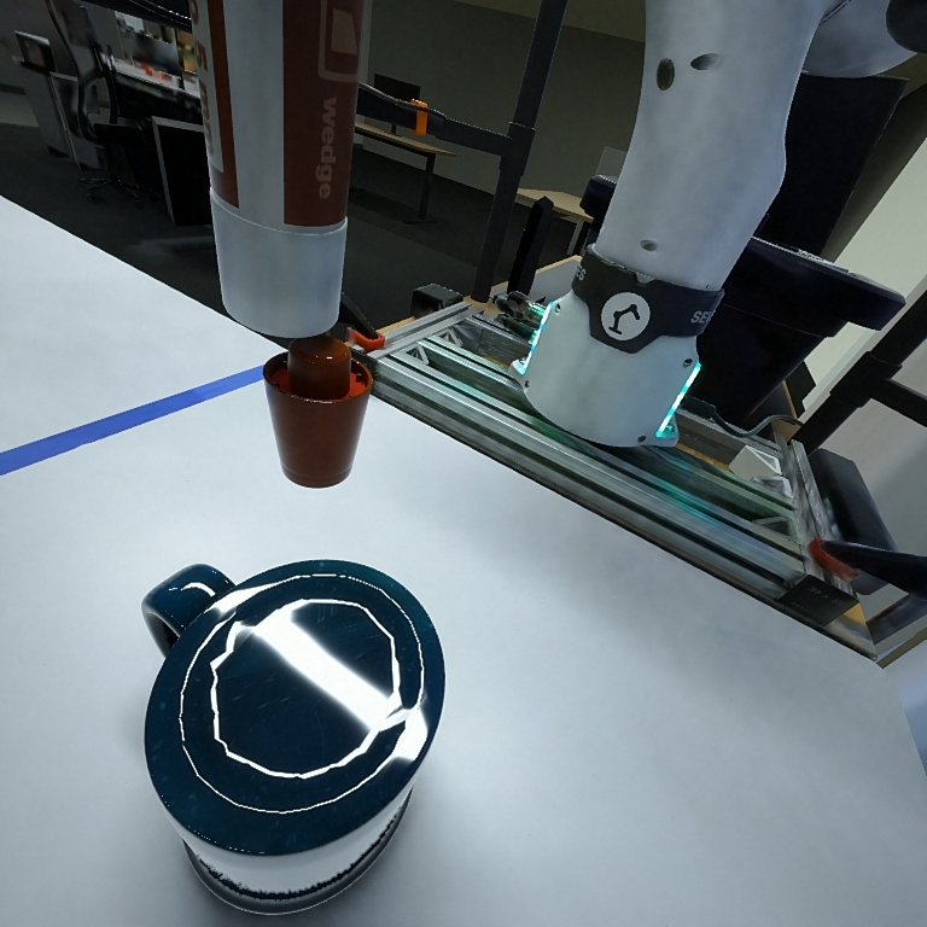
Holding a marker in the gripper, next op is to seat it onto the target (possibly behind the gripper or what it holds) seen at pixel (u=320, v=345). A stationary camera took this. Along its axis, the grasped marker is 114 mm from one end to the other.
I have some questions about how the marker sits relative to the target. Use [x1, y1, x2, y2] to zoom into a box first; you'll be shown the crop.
[130, 70, 500, 440]
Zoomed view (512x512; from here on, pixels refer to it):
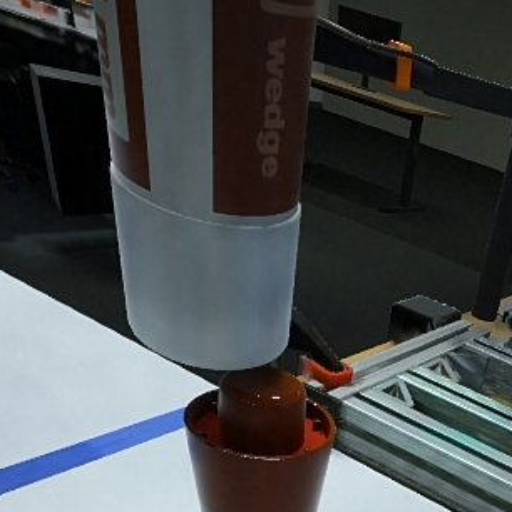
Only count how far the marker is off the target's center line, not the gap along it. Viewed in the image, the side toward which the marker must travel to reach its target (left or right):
Right
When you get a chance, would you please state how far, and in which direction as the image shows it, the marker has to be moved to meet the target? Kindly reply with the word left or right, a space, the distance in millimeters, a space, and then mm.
right 6 mm
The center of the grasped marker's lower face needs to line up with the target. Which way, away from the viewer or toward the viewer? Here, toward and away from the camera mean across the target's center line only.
Toward
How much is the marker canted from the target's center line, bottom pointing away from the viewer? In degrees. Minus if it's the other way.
9.7
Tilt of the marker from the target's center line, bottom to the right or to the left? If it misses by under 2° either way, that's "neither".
neither
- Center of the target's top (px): (263, 380)
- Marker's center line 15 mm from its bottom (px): (211, 199)
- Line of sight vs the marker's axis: 58.4°
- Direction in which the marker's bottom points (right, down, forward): [-0.30, 0.63, 0.71]
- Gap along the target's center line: 4 mm
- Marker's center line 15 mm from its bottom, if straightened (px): (207, 190)
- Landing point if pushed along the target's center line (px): (213, 357)
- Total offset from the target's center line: 8 mm
